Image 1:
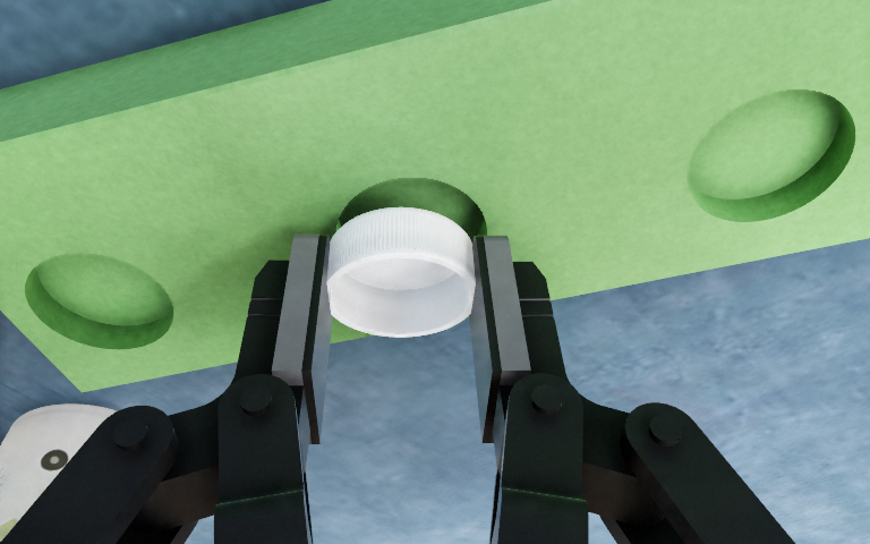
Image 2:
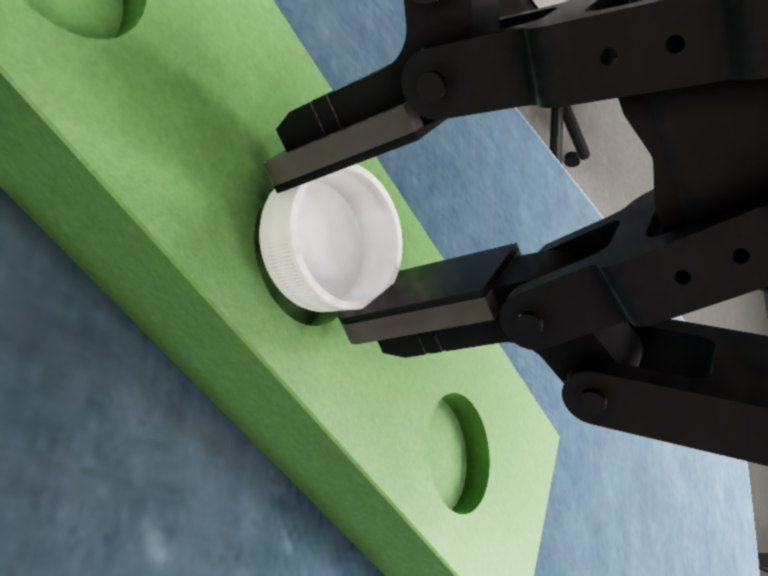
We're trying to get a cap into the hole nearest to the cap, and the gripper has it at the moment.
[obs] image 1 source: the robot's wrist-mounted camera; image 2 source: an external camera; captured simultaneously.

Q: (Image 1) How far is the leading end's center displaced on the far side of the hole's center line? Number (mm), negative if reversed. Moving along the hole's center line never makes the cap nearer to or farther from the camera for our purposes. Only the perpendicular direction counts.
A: 0.3
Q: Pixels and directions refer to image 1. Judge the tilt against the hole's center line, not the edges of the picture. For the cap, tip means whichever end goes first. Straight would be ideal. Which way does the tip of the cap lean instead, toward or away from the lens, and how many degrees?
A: Toward the lens, 11°
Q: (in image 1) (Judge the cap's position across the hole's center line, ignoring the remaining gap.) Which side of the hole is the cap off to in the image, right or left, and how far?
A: Left, 2.4 mm
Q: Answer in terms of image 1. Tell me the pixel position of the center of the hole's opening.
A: (411, 237)
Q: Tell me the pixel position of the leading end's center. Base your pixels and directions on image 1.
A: (401, 247)
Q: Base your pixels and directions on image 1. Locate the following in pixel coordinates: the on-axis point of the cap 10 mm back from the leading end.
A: (401, 286)
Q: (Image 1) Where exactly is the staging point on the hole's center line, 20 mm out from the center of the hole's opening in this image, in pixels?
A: (413, 304)
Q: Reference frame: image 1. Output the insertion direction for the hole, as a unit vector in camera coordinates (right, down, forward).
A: [-0.03, -0.70, 0.71]
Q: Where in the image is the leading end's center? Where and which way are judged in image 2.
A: (311, 243)
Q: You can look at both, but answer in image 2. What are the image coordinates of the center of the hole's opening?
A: (307, 254)
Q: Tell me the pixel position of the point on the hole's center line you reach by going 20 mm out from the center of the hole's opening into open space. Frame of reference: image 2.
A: (376, 234)
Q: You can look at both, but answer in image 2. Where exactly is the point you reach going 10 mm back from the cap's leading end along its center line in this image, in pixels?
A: (340, 236)
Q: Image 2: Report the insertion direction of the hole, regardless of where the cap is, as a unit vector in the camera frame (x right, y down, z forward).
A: [-0.80, 0.19, 0.57]
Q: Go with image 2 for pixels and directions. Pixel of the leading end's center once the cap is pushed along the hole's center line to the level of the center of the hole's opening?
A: (301, 246)
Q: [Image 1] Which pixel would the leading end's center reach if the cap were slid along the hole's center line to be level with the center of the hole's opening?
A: (401, 238)
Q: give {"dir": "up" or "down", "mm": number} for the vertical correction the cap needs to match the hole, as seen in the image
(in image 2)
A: {"dir": "down", "mm": 2.2}
